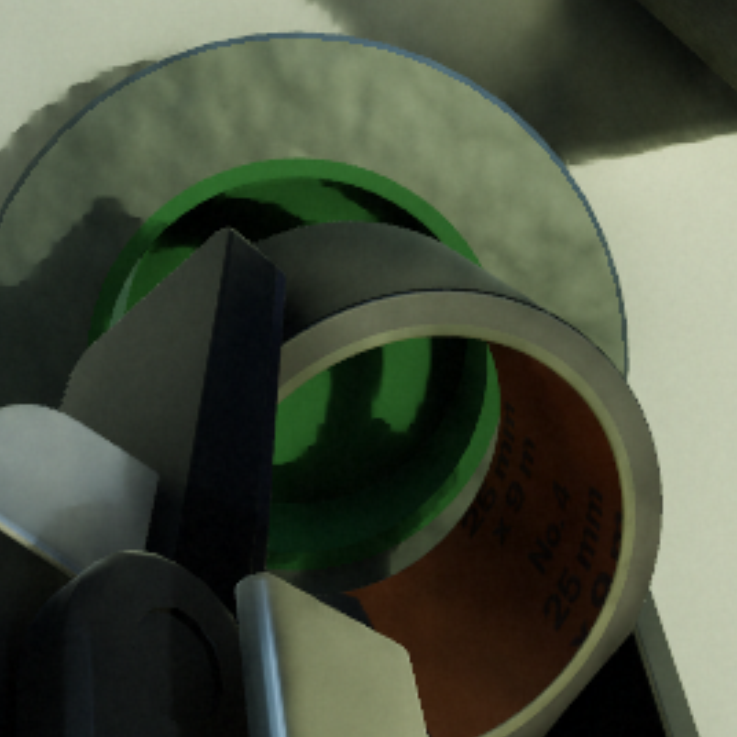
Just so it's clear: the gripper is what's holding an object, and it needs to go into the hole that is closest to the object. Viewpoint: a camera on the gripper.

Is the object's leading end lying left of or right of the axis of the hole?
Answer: Right
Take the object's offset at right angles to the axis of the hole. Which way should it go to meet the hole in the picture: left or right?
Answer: Left
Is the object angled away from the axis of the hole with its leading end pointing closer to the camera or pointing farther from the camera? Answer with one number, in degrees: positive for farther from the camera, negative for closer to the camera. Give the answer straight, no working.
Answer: -5
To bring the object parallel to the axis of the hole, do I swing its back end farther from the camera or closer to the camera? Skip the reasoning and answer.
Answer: Closer
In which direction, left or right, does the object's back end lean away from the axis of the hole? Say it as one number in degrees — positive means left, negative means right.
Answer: -13
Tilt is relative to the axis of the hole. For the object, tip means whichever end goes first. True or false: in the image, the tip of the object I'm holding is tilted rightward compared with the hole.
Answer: False
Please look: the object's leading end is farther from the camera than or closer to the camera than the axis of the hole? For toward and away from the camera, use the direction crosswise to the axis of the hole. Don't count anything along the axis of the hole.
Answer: Closer
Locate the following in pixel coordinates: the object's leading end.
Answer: (336, 429)
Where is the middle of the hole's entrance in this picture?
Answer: (296, 367)
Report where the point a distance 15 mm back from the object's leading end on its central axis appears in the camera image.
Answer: (381, 495)
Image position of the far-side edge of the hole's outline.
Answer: (312, 552)
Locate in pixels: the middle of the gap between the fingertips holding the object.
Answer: (373, 452)
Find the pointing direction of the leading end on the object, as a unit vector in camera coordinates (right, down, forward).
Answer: [-0.24, -0.14, 0.96]
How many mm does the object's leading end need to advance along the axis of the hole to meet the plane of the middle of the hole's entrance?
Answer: 25.8 mm
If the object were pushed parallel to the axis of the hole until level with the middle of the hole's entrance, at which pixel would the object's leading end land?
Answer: (327, 358)
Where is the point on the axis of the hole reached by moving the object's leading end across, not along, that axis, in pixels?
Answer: (299, 439)
